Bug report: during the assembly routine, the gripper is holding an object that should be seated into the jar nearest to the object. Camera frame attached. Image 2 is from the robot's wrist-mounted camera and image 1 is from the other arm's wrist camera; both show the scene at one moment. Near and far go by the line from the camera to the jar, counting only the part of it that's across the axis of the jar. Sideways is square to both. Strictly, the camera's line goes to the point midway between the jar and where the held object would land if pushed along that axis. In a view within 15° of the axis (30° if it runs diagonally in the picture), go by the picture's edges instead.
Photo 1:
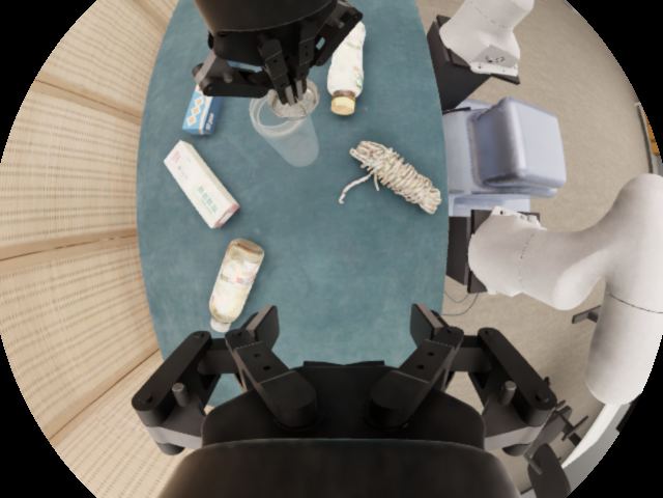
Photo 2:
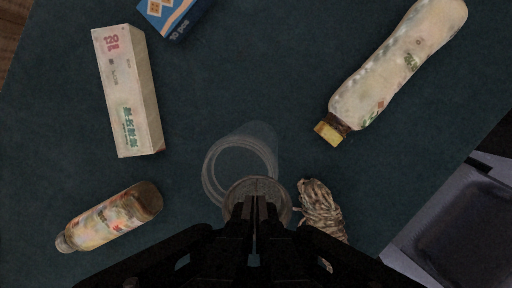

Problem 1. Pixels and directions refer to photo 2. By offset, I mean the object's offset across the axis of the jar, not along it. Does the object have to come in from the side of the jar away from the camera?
Yes
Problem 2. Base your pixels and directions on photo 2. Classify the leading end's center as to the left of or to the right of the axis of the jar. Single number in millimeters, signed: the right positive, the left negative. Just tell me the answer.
21.5
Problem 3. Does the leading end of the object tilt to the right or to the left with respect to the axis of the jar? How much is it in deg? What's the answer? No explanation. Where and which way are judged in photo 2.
5.4° left
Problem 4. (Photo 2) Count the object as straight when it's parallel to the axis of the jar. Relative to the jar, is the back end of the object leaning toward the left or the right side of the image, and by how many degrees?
Toward the right side, 5.4 degrees
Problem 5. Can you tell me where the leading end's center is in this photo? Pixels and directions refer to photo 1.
(294, 103)
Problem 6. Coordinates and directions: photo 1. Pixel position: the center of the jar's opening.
(274, 104)
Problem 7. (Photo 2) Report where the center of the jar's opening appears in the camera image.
(236, 178)
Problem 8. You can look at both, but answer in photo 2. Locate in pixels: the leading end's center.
(257, 200)
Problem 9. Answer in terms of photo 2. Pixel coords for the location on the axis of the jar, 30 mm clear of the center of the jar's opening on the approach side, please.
(228, 193)
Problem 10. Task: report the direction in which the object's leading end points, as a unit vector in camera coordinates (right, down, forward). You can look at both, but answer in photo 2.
[0.00, -0.20, 0.98]
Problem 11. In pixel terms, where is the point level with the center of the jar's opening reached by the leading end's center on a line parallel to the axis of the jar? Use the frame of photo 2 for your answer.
(257, 198)
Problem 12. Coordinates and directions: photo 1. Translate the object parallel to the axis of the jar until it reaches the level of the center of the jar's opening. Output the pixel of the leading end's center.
(295, 104)
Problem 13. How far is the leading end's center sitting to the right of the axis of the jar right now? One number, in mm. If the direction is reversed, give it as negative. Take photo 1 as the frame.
19.6
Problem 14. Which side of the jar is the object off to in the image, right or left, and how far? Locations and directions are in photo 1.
Right, 19.6 mm
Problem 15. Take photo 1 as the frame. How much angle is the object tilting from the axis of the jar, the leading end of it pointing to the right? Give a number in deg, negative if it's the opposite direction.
-5.4
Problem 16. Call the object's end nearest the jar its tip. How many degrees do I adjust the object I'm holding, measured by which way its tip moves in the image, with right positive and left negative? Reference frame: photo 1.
5.4°
